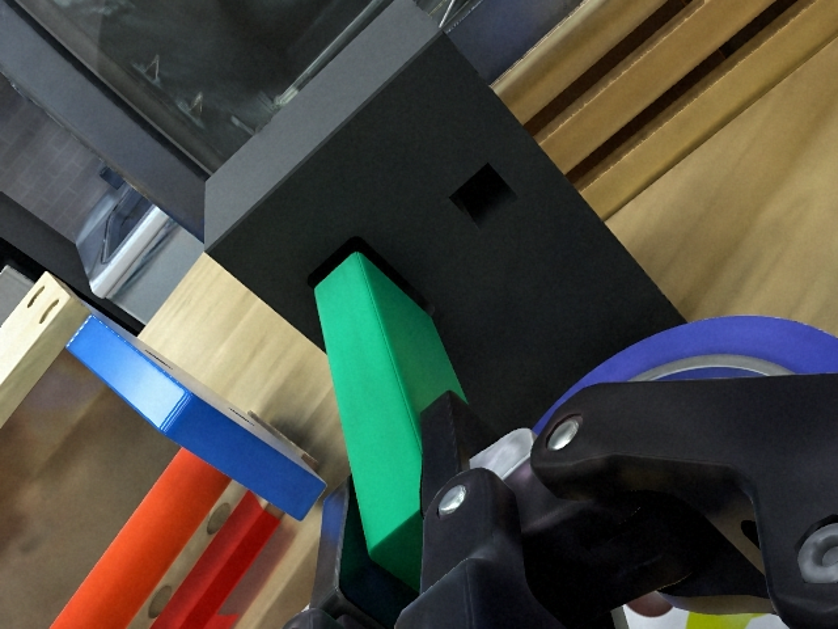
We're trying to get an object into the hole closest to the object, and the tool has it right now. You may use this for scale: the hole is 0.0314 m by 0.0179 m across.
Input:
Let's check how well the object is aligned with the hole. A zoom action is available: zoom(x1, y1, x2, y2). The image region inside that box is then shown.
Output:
zoom(150, 120, 530, 500)
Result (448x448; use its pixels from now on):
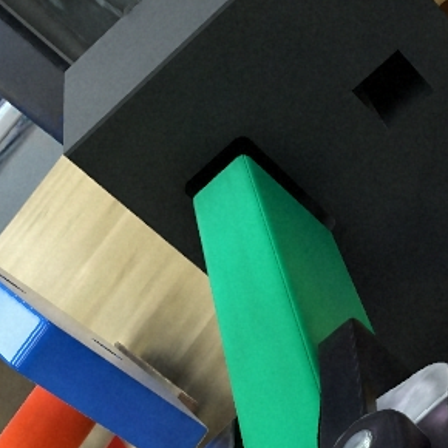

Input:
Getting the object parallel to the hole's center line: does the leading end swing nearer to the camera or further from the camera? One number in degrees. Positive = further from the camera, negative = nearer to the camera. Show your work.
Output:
If it were straight, the object would be seen about 30° from end-on
It's seen about 29° from end-on
Its rear end leans 30 - 29 = 1° nearer to the camera, so its leading end points further from the camera
Answer: -1

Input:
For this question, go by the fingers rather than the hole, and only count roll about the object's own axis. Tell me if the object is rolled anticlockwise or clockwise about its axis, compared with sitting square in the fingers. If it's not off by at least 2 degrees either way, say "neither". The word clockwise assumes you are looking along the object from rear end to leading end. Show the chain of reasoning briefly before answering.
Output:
Across its leading end, its midline runs from [237, 242] to [291, 194]
Square in the fingers, that would run from [237, 242] to [290, 194]
So it's rolled about 1° clockwise
Answer: neither

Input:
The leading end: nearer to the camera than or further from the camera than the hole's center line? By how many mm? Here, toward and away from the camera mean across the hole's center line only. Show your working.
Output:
Leading end at [264, 218], hole at [261, 206]
Gap along the axis ≈ 8.5 mm
Pushed straight in, it lands at [258, 199]
Its miss has a component of 7.8 px nearer to the camera
Scale that way ≈ 4.11 px/mm
Offset = 7.8 / 4.11 = 1.9 mm
Answer: nearer, 1.9 mm

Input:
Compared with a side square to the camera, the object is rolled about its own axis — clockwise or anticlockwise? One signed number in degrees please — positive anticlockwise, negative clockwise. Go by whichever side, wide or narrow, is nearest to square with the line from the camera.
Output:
+27
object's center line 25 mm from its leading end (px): [284, 281]
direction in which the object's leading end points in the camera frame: [-0.19, -0.47, 0.86]
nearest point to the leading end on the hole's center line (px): [267, 225]
